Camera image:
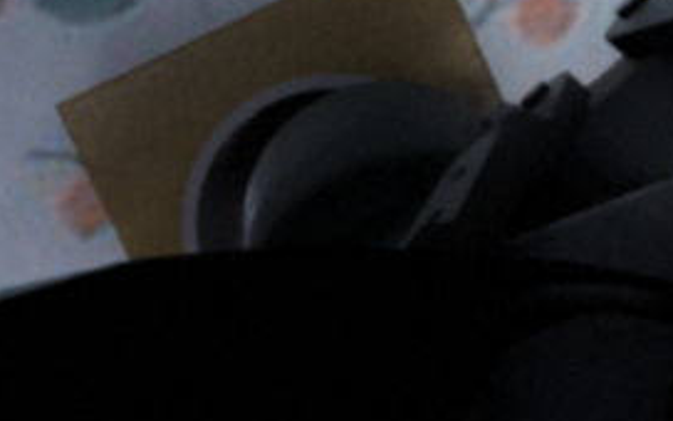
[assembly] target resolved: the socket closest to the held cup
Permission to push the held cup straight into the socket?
No. Swing the held cup's tail end 4.6 degrees to the left and 4.0 degrees toward the viewer, pivoting on its leading end. Move the held cup 15 mm to the left and 4 mm away from the viewer. Then guide it straight in.
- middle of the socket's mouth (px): [335, 228]
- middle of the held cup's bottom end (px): [388, 223]
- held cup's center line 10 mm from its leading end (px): [393, 238]
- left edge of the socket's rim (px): [196, 224]
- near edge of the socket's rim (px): [336, 88]
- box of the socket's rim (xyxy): [196, 88, 477, 364]
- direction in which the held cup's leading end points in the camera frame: [-0.02, -0.14, 0.99]
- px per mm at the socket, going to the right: 3.6
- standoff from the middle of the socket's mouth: 5 mm
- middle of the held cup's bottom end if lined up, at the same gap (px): [334, 235]
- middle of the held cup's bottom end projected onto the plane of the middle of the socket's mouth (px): [388, 217]
